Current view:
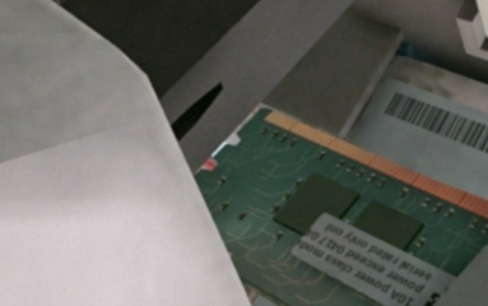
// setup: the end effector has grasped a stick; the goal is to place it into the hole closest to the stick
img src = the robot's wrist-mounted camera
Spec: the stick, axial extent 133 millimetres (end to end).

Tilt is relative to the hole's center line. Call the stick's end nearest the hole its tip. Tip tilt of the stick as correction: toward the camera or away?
As correction, the tip should be tilted 4° toward the camera.

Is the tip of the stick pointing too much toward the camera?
No

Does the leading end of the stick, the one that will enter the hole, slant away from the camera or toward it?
away
